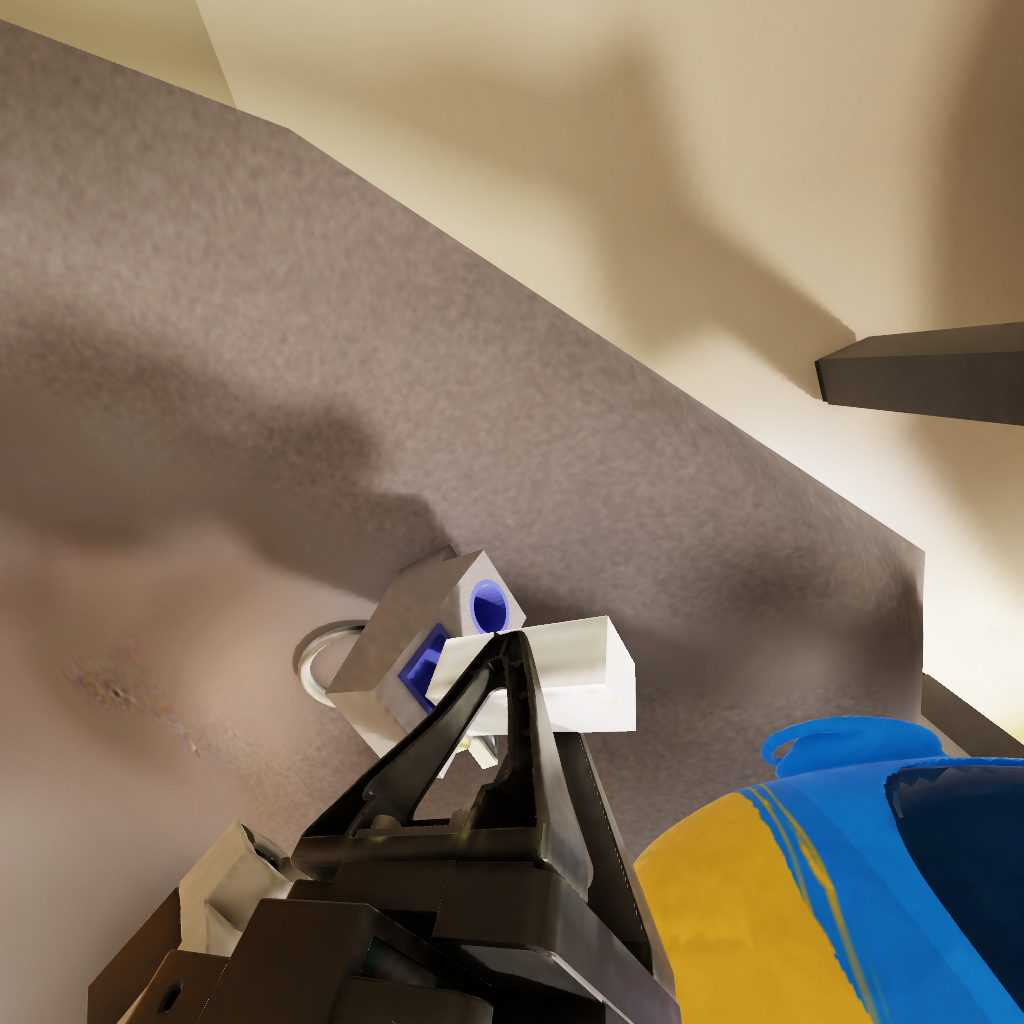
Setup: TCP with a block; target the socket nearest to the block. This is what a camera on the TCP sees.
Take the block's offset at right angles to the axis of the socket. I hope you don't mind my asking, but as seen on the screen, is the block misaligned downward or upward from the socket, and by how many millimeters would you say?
Downward, 2.4 mm
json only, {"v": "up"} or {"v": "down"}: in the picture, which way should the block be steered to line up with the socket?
{"v": "up"}
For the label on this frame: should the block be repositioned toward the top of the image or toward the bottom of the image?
Top
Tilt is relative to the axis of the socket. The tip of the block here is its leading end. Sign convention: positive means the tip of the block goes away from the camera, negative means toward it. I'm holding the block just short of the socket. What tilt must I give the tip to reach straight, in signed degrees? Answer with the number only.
9
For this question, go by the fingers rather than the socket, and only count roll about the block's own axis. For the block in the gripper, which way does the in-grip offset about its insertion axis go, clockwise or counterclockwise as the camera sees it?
counterclockwise
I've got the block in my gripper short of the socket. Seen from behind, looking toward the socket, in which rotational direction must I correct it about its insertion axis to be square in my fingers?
Clockwise
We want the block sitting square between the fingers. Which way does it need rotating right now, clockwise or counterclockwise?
It needs rotating clockwise, by 6°.
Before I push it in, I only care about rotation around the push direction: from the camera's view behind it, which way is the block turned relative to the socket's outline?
Counterclockwise
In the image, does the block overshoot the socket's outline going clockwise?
No.
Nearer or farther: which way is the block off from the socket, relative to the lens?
Nearer
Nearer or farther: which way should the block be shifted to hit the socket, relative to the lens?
Farther
